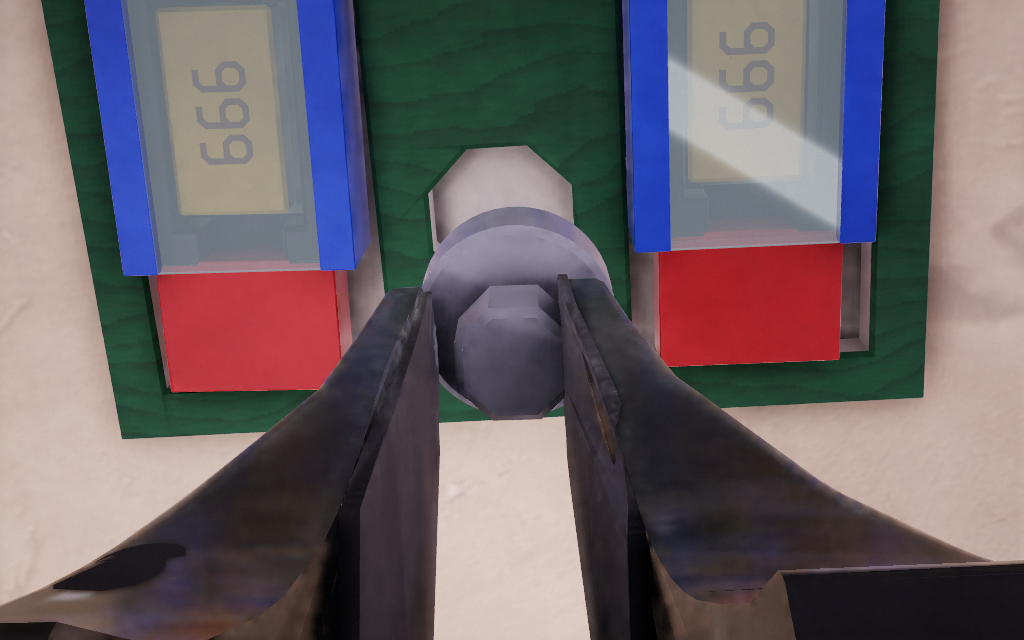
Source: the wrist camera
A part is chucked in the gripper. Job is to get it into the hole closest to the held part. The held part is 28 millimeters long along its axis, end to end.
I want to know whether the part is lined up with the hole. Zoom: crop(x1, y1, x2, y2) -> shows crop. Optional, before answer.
crop(220, 0, 720, 500)
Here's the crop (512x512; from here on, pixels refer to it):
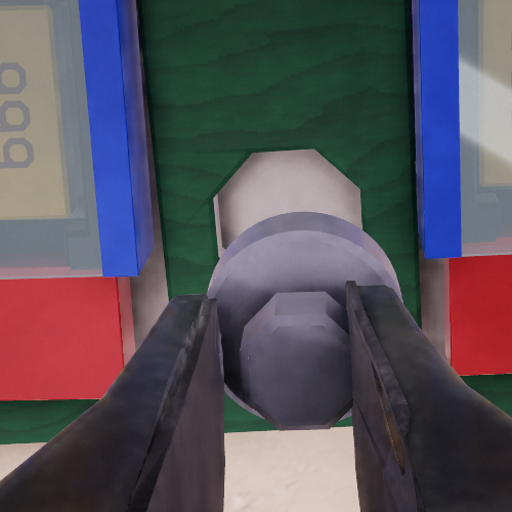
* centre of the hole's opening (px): (288, 224)
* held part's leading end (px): (304, 304)
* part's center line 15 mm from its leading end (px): (303, 339)
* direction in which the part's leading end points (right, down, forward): [0.01, -0.31, 0.95]
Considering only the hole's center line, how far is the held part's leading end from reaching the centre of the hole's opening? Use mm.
Hard to tell from nearly end-on: roughly 75 to 100 mm. A look from the side would help.
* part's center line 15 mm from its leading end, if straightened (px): (301, 340)
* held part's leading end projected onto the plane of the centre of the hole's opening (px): (314, 184)
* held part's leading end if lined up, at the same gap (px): (267, 360)
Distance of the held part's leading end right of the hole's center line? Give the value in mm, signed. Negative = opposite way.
5.1
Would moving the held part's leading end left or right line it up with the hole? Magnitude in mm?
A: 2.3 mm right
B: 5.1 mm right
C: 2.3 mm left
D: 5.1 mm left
D
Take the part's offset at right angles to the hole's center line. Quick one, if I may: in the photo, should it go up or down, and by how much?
Down, 8.1 mm
